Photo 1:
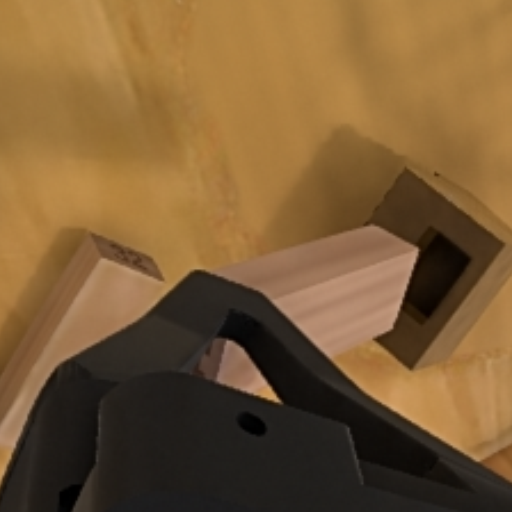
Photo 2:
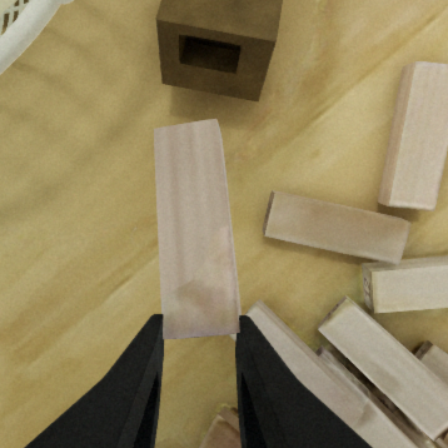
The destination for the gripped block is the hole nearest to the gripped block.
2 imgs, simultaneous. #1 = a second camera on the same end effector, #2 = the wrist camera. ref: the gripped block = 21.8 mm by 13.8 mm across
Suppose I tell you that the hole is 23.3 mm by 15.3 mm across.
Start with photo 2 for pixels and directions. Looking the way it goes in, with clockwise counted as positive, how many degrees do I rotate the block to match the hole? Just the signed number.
+12

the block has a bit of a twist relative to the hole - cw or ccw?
ccw

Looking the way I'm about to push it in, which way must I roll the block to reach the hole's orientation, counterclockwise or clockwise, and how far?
Clockwise, 12°.

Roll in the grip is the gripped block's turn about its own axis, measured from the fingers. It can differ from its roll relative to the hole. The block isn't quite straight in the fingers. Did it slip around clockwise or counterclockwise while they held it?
It slipped around counterclockwise, 11 degrees.

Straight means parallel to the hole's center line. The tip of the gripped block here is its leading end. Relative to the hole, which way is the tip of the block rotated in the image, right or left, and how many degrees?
Left, 16 degrees
